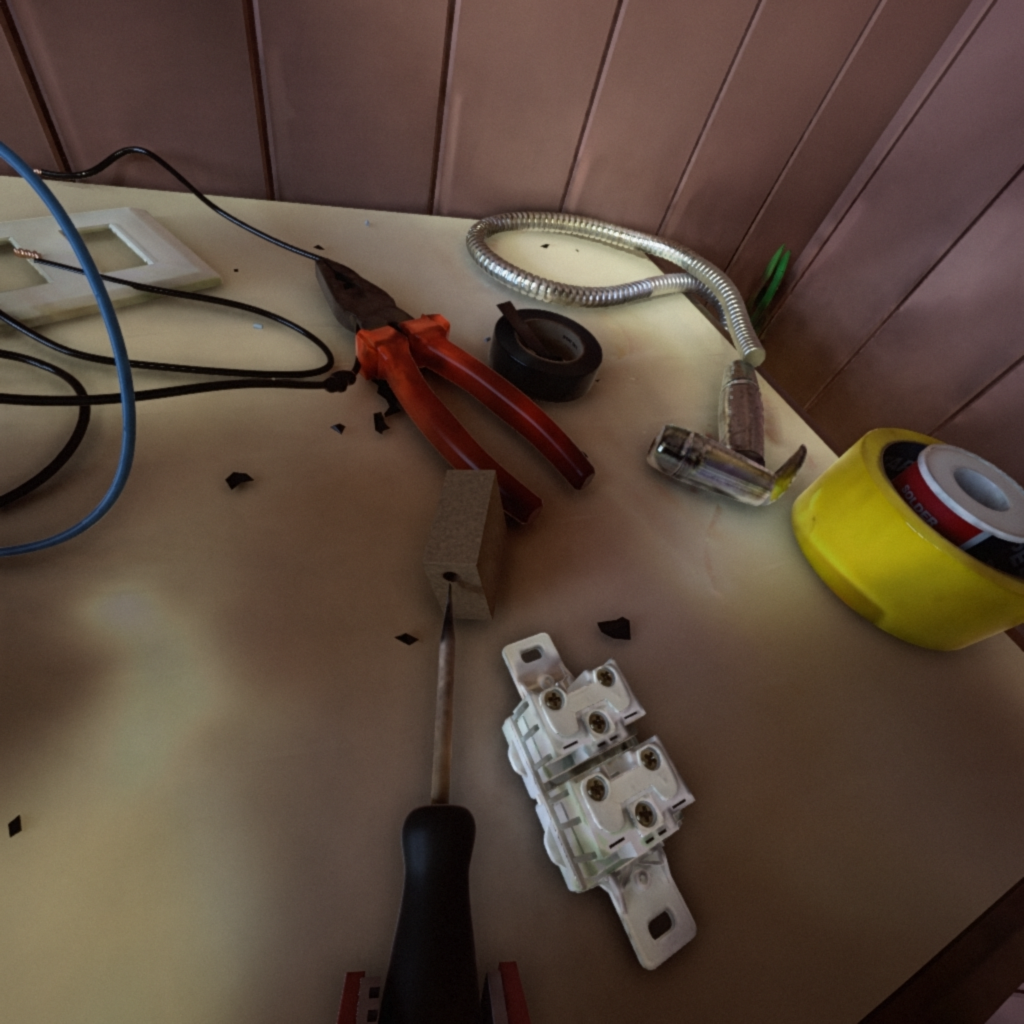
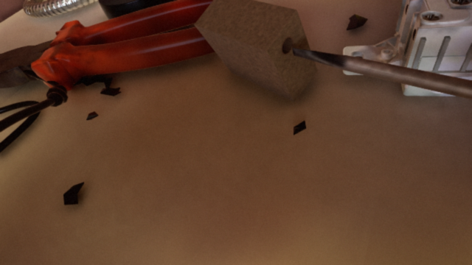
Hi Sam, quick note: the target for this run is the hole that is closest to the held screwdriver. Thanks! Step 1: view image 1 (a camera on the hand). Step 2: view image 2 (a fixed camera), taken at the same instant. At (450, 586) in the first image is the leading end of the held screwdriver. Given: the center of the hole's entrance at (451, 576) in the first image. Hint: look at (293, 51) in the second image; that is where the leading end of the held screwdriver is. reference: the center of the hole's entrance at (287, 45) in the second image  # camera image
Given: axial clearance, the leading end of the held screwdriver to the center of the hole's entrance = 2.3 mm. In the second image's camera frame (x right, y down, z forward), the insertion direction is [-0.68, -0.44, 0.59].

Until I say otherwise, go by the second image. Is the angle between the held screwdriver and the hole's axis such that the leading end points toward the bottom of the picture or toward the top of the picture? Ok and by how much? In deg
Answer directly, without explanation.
6° down
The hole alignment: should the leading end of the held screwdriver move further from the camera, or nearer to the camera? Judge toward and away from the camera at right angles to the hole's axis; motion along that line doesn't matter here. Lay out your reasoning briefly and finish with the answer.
The second image: leading end at (293, 51), hole at (287, 45)
The first image: leading end at (450, 586), hole at (451, 576)
Let g be the gap along the axis, d the offset away from the second image's camera, and s the offset downward in the second image
s ≈ 1.3 mm
In the second image it looks 2.7 mm out along the axis: 0.83 g + 0.56 d = 2.7
In the first image it looks 0.2 mm across the axis (right is positive): 0.75 d - 0.66 s = 0.2
Solving: g = 2.3 mm, d = 1.4 mm
So: Nearer
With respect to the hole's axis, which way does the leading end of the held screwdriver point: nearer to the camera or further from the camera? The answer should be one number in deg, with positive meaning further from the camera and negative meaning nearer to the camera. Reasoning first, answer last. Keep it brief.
Leading end at (293, 51)
30 mm back along its center line: (379, 70)
If it were straight, that would be at (372, 78)
The difference has a component of 3.9 px further from the camera
At about 1.03 px/mm, that's 3.9 / 1.03 = 3.8 mm
Its rear end leans asin(3.8 / 30) = 7° that way, so its leading end points nearer to the camera
So: -7
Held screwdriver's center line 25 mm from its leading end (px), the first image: (446, 659)
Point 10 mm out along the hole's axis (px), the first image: (445, 603)
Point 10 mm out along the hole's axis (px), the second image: (310, 53)
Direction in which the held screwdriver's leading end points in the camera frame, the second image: [-0.78, -0.35, 0.52]
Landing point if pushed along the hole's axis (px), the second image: (288, 50)
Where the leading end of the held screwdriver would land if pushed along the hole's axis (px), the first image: (451, 580)
